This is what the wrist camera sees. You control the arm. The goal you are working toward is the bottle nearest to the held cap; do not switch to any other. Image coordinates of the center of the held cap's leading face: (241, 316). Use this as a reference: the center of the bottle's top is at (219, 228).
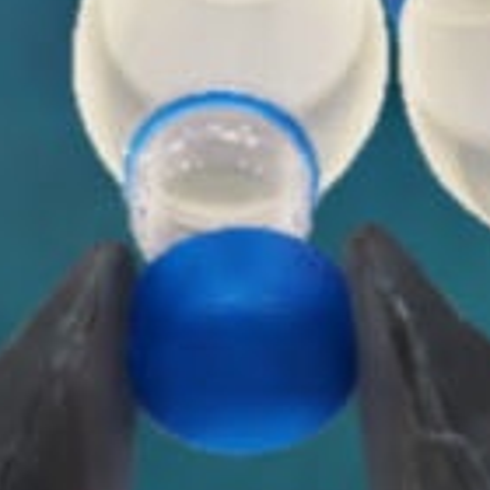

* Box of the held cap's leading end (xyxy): [128, 225, 353, 395]
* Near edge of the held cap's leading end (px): (245, 225)
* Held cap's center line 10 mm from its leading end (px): (243, 367)
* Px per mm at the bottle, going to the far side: 5.7
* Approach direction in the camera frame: [-0.01, -0.65, 0.76]
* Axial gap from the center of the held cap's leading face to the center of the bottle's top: 18 mm
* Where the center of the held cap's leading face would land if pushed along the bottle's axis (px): (242, 242)
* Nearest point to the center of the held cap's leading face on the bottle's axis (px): (215, 301)

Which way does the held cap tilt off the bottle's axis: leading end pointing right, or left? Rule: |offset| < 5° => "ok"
ok

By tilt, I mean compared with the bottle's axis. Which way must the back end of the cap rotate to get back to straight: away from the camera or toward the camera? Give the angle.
Toward the camera, 4°

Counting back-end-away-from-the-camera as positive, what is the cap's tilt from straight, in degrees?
4 degrees

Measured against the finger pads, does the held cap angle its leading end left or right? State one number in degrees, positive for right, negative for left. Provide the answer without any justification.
-1

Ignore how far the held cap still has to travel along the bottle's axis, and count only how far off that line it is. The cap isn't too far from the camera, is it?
Yes, it is.

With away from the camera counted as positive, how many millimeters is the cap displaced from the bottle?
2 mm
